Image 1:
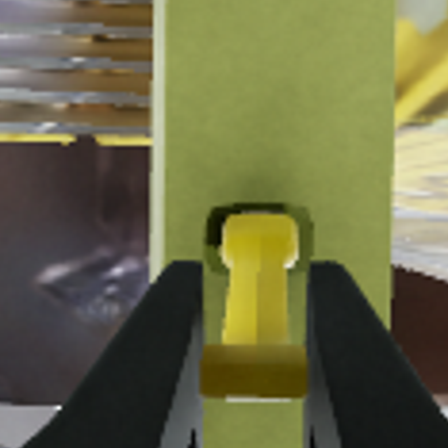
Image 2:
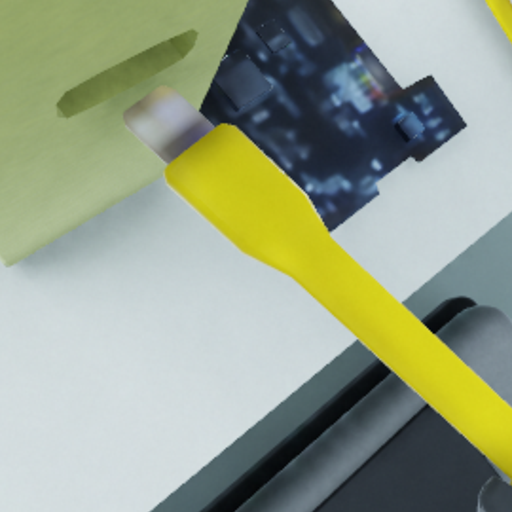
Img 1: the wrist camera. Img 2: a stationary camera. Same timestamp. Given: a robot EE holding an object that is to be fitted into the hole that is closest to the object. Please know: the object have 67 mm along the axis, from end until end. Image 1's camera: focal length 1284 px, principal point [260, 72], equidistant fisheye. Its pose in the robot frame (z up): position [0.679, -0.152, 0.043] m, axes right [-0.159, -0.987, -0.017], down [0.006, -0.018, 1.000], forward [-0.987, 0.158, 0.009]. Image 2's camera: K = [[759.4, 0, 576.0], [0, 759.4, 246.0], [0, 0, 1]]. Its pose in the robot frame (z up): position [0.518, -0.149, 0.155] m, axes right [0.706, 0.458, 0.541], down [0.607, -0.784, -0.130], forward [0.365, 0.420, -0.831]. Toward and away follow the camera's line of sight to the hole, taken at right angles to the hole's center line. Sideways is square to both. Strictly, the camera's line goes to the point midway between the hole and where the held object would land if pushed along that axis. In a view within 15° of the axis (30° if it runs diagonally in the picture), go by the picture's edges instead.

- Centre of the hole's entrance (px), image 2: [129, 73]

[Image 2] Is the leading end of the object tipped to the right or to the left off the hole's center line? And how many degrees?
Left, 8 deg

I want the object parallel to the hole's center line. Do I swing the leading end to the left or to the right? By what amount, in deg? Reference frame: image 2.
Right, 8 deg
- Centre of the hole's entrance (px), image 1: [259, 240]
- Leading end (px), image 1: [260, 217]
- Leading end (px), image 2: [142, 100]

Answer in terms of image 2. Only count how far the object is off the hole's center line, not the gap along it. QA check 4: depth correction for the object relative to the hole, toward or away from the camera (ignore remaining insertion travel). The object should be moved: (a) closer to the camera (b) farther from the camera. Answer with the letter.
a
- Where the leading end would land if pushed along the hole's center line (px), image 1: [258, 216]

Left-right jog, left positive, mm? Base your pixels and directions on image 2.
-0.6 mm
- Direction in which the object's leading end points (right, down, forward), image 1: [0.01, -0.11, 0.99]
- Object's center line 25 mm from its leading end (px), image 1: [258, 263]
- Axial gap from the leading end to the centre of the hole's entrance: 2.1 mm
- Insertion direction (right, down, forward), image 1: [-0.12, -0.01, 0.99]
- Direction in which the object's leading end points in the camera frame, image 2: [-0.68, -0.70, -0.21]
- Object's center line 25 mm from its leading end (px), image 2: [318, 263]
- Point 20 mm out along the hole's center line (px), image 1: [278, 262]
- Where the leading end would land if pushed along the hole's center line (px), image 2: [129, 83]
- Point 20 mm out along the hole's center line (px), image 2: [256, 230]
